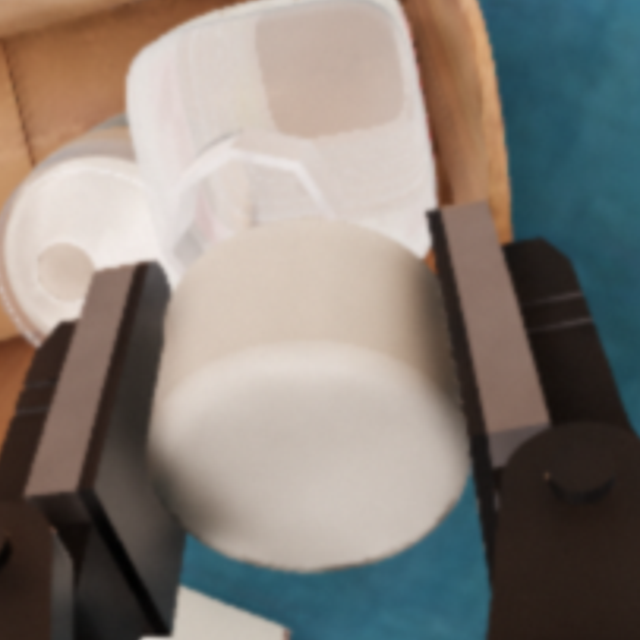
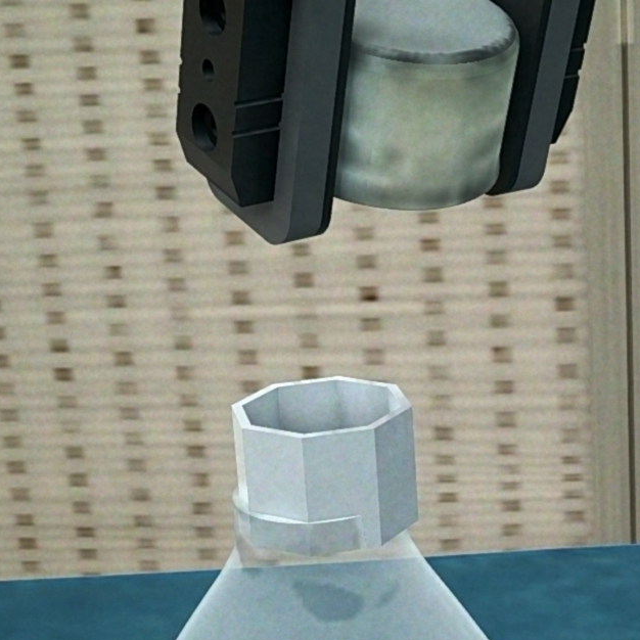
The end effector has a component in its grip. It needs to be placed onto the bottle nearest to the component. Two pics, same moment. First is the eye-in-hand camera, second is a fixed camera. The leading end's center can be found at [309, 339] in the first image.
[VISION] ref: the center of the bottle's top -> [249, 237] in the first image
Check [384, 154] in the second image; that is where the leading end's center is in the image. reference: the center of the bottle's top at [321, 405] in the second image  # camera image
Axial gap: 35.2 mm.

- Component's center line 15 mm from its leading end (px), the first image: [308, 435]
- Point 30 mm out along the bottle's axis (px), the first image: [213, 309]
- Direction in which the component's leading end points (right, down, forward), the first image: [0.04, -0.60, 0.80]
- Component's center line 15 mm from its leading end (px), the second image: [398, 55]
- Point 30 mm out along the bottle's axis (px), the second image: [305, 201]
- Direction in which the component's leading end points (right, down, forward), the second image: [-0.15, 0.82, 0.55]
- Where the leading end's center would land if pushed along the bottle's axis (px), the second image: [398, 392]
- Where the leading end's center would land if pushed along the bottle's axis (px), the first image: [329, 248]

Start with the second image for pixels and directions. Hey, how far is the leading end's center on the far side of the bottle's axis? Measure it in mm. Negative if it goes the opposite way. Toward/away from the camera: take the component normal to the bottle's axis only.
+3.1

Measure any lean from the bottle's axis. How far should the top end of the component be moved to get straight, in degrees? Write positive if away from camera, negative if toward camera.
+15°

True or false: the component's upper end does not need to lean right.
true

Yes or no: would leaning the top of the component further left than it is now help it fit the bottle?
yes

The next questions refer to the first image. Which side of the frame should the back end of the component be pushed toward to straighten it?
Left

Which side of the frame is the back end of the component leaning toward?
Right
